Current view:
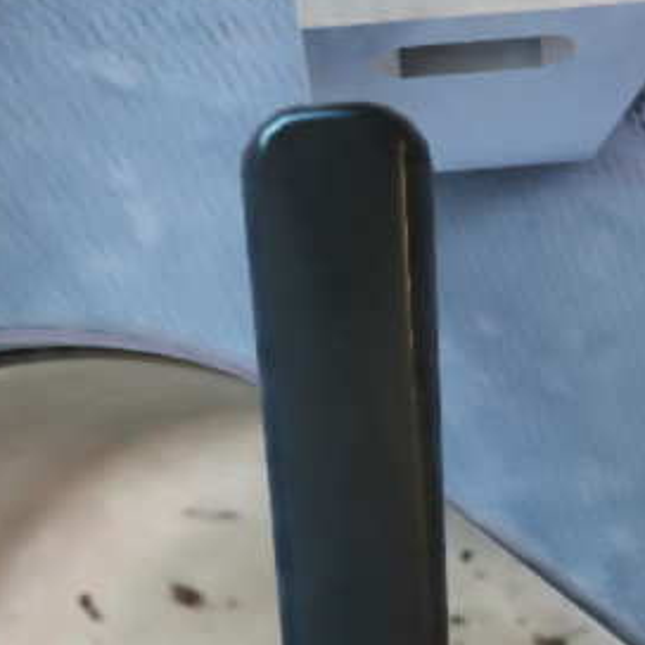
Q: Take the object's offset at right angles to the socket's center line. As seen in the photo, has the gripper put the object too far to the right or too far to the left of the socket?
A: It has put it too far to the left.
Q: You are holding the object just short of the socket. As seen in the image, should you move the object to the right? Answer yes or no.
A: Yes
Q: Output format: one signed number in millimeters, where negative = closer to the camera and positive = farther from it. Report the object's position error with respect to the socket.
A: -2.6
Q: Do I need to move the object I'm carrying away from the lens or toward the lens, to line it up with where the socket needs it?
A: I need to move it away from the lens.
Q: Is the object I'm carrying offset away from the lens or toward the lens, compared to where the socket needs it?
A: It's offset toward the lens.
